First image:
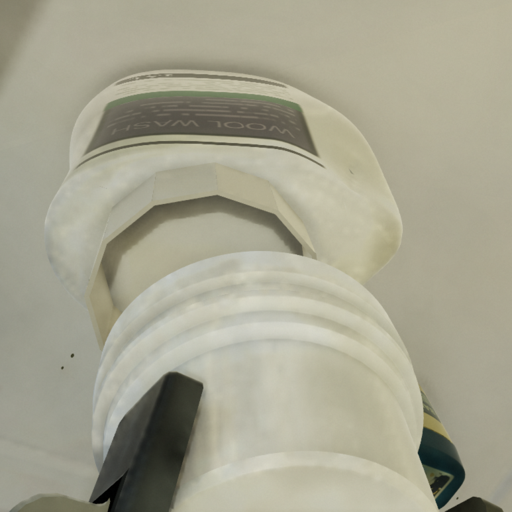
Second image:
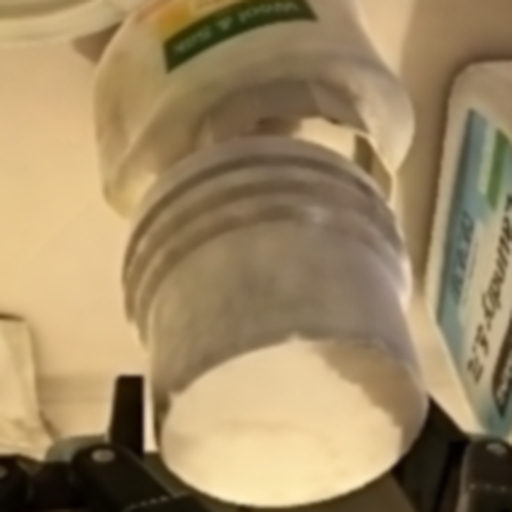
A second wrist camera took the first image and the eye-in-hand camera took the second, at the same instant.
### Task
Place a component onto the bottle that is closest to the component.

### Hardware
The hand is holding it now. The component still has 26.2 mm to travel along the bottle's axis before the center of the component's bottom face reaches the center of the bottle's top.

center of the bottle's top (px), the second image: (295, 209)
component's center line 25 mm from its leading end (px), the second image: (273, 313)
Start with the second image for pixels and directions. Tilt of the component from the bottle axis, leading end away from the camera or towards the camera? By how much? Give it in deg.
0°
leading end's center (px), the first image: (255, 381)
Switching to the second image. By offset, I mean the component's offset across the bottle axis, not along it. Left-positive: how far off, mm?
13 mm
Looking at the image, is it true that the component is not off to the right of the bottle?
Yes
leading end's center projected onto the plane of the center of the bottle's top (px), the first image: (247, 328)
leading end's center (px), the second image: (261, 253)
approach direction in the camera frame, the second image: [0.02, -0.69, 0.72]
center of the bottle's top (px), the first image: (208, 301)
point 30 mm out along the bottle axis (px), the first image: (210, 361)
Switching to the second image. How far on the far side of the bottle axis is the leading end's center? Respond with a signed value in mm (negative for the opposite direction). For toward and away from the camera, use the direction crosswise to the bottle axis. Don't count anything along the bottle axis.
-6
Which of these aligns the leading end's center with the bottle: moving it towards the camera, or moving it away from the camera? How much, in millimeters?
6 mm away
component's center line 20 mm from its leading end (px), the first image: (261, 432)
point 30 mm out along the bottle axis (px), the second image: (312, 269)
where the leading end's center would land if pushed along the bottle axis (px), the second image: (251, 201)
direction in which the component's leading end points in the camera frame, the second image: [0.01, -0.70, 0.72]
